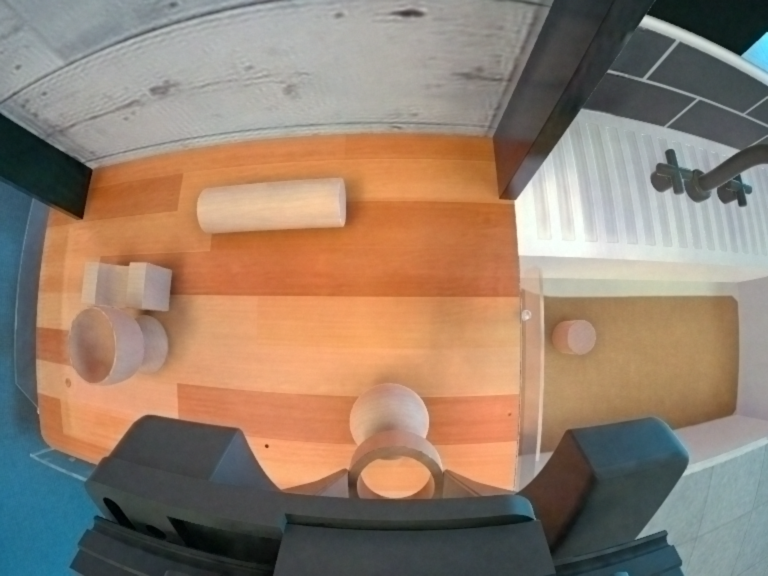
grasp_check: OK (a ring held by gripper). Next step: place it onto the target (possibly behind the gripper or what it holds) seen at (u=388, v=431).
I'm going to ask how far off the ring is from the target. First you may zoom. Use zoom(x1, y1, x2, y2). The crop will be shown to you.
zoom(350, 400, 480, 530)
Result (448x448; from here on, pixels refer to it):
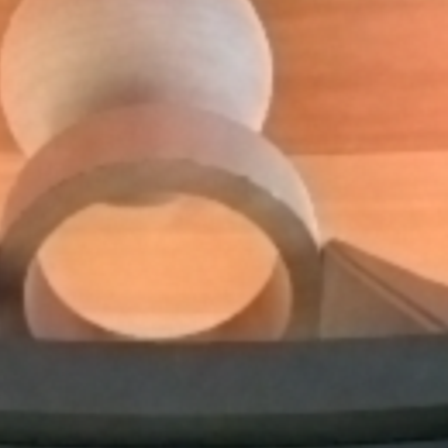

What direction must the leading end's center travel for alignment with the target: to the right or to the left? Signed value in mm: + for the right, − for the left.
-4

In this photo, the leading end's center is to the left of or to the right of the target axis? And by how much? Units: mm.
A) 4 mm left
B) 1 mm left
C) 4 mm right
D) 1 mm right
C

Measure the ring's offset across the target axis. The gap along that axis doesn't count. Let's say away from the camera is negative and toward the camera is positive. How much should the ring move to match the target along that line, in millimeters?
+16 mm

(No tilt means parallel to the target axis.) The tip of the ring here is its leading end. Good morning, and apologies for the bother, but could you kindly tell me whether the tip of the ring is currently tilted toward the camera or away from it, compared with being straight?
Toward

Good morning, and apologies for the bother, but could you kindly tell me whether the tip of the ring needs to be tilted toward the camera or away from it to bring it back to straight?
Away

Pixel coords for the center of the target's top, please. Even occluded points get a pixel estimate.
(132, 110)

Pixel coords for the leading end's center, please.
(157, 241)

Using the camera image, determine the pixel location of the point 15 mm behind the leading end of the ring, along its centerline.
(157, 302)

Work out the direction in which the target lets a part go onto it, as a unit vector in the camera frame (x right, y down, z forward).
[0.03, 0.12, 0.99]

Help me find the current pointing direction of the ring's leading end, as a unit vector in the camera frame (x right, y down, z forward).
[0.03, -0.05, 1.00]

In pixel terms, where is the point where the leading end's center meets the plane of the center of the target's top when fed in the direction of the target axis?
(157, 219)

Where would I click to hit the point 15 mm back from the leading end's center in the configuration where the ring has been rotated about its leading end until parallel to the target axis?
(157, 284)
